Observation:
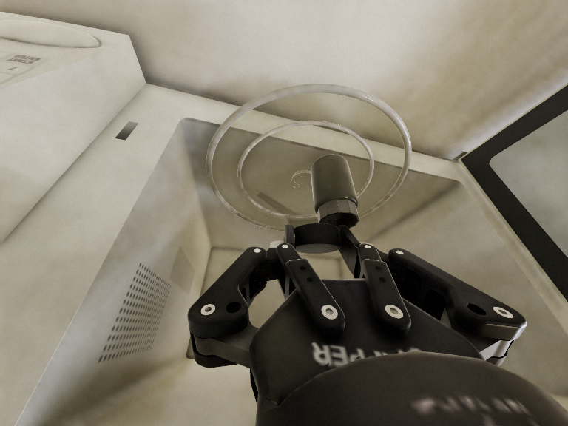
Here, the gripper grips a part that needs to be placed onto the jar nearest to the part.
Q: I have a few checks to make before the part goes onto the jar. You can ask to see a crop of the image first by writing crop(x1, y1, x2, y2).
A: crop(260, 180, 400, 320)
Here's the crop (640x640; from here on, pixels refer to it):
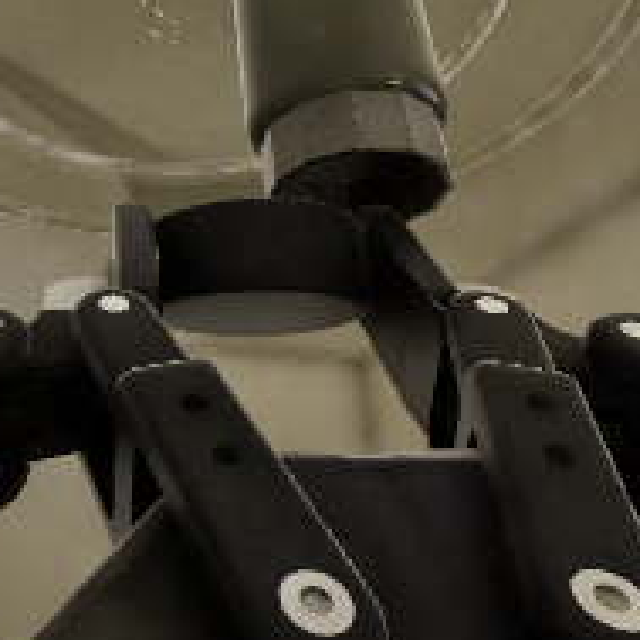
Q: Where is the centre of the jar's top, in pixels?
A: (358, 195)
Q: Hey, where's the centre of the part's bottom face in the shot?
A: (250, 231)
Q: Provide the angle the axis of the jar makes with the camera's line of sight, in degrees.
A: 61.6°
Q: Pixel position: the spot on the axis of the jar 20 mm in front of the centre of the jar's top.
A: (375, 285)
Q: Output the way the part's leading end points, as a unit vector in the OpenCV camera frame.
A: [0.01, -0.92, 0.40]
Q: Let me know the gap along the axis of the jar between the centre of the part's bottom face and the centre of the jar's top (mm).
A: 8.2 mm
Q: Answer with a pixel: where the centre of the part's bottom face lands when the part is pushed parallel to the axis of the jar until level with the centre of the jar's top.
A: (247, 195)
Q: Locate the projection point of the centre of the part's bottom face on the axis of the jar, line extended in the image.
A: (365, 231)
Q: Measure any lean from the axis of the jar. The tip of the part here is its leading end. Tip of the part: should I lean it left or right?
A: Left.
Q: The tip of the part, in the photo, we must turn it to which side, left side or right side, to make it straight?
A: left
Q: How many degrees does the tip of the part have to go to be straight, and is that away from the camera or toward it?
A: 8.8°, away from the camera
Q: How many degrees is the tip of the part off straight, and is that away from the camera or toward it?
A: 8.8°, toward the camera
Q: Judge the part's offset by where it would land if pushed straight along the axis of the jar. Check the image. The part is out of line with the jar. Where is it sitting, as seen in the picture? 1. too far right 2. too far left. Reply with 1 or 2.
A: 2
